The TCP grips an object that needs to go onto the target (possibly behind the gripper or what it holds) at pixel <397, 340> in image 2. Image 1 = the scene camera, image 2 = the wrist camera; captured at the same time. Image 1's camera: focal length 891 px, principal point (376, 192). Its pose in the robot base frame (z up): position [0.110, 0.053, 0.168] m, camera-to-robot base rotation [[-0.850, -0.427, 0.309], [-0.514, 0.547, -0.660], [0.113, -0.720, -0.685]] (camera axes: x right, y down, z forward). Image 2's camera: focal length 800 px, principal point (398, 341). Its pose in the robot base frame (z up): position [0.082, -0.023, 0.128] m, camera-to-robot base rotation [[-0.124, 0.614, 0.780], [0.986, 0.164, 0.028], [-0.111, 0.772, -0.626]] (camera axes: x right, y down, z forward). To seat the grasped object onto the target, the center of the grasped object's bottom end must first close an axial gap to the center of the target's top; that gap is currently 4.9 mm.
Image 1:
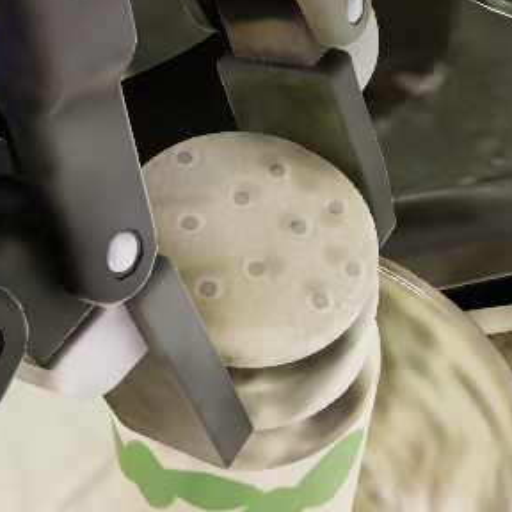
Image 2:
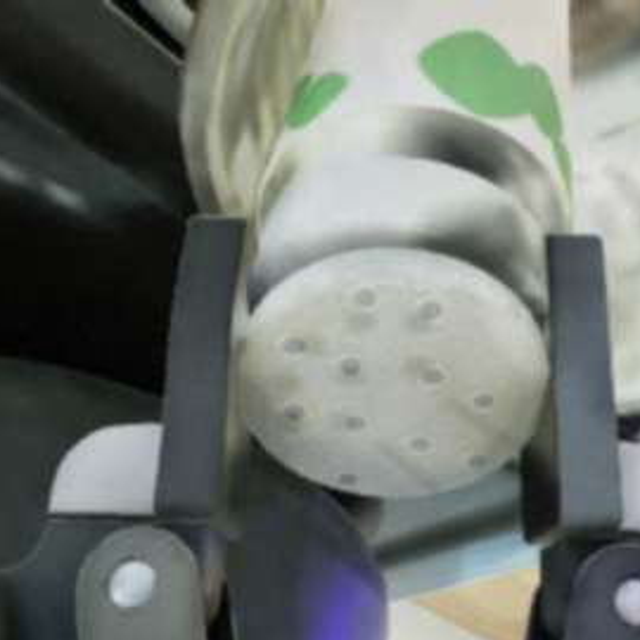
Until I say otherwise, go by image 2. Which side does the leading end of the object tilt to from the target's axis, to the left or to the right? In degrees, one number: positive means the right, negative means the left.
-4.7

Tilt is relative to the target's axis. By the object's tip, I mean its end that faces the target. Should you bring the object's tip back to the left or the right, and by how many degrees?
The right, 4.7°

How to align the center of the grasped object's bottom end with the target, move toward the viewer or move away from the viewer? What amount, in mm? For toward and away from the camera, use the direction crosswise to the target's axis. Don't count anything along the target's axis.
Toward, 0.5 mm

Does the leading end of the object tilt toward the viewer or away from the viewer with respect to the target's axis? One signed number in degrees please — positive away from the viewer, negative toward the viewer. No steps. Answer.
11.6

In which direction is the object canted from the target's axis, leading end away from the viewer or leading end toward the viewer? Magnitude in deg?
Away, 11.6°
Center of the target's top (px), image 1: (248, 273)
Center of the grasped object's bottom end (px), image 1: (246, 250)
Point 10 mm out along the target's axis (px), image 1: (248, 228)
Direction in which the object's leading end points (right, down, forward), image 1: [-0.24, 0.57, 0.78]
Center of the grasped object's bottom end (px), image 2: (392, 372)
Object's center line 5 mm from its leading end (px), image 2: (392, 399)
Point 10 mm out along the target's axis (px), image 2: (388, 403)
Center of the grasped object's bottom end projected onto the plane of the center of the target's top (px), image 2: (396, 342)
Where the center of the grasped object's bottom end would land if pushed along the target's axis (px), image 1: (245, 271)
